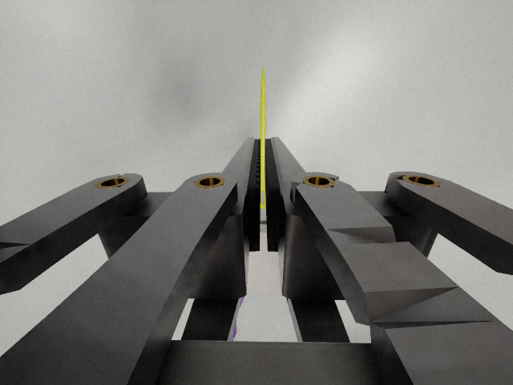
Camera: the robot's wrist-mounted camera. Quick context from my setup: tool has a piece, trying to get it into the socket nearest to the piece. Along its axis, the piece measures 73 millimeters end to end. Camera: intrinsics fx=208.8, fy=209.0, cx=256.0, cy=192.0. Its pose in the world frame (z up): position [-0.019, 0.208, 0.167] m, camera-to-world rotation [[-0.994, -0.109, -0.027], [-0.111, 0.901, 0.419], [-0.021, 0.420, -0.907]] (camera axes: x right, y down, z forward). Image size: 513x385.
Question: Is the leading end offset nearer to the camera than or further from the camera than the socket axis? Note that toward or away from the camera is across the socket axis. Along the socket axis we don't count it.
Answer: further

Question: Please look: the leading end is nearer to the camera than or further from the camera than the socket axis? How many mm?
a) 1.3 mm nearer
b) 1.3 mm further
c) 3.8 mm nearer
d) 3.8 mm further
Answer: d

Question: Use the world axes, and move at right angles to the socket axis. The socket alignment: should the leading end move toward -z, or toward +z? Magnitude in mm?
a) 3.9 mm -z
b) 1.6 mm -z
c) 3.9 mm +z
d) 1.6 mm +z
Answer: c

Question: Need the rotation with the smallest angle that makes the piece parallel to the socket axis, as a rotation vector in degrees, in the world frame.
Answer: [0, 0, -6]

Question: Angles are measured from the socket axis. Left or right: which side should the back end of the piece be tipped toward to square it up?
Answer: Right

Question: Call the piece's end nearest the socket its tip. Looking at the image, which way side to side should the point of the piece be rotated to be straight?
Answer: Left

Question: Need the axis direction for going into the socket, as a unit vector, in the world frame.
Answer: [-0.02, 1.00, 0.00]
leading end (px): (262, 209)
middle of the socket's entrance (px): (264, 222)
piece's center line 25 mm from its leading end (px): (262, 168)
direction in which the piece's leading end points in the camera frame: [0.01, 0.91, 0.42]
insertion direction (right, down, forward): [-0.09, 0.90, 0.42]

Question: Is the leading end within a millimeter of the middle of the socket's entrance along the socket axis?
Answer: no
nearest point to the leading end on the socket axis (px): (265, 212)
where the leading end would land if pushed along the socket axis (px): (261, 218)
